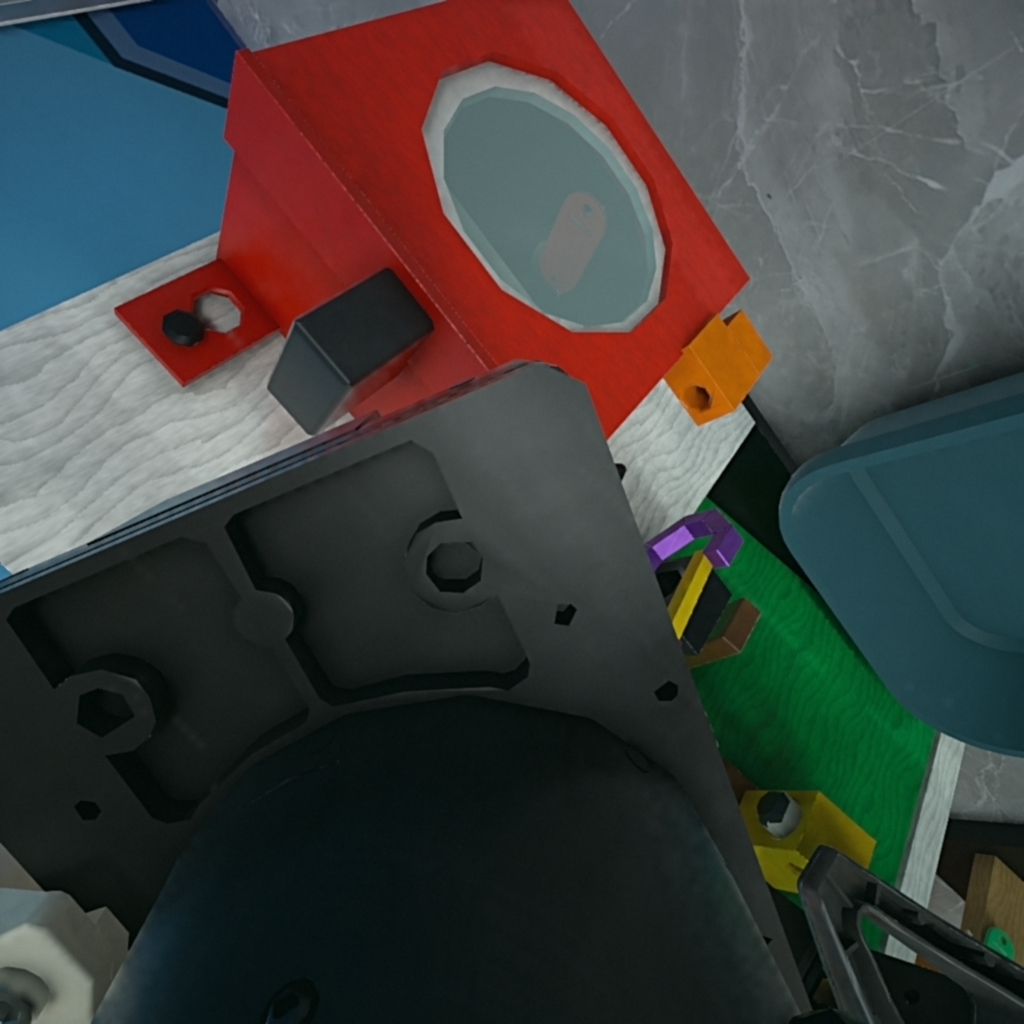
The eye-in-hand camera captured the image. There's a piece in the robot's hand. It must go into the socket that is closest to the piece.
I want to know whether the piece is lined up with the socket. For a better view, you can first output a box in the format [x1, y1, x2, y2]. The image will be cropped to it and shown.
[590, 340, 750, 500]
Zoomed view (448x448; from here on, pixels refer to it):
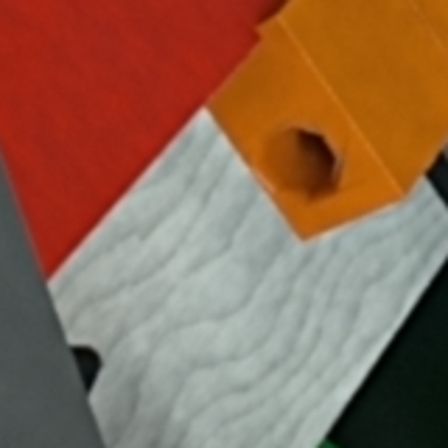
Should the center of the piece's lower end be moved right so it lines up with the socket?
Yes
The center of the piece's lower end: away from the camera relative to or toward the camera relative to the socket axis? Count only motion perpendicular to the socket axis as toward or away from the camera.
Toward
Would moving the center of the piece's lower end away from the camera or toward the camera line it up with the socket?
Away
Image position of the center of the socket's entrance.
x=297, y=164
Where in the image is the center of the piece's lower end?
x=92, y=357
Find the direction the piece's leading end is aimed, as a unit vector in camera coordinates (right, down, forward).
[0.77, -0.48, 0.42]
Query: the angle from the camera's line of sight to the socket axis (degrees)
40°
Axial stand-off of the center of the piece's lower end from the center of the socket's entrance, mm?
47 mm
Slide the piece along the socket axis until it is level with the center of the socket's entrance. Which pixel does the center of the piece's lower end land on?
x=276, y=137
